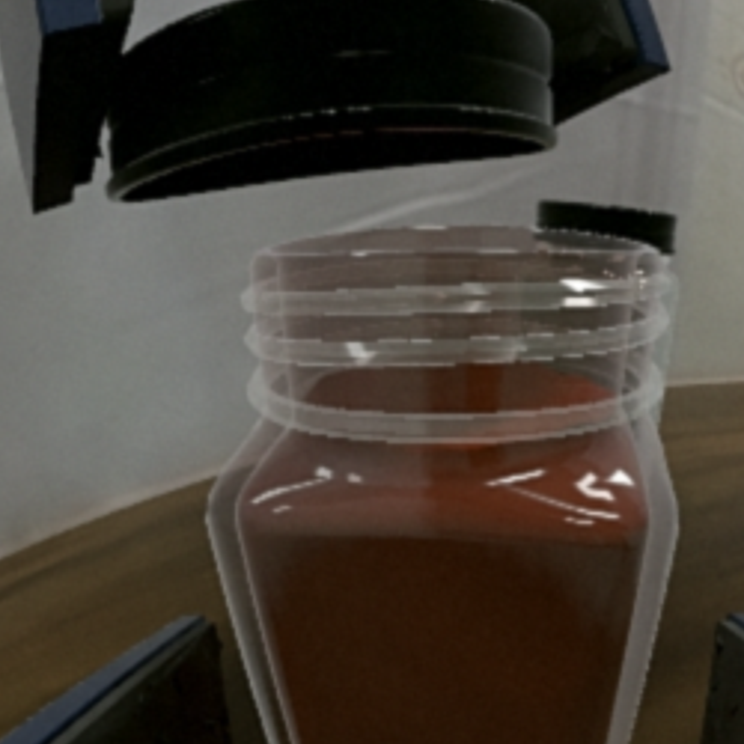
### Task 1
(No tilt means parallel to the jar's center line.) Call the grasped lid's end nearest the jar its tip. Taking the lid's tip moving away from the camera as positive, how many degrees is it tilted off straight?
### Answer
-2°
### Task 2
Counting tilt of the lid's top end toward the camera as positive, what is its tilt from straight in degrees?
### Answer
-2°
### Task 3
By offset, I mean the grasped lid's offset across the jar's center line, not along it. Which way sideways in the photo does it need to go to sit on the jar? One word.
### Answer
right
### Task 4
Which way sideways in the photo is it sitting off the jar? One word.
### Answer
left
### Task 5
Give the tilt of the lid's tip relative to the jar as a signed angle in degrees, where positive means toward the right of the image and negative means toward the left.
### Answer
+2°
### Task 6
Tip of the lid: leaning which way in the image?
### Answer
Right
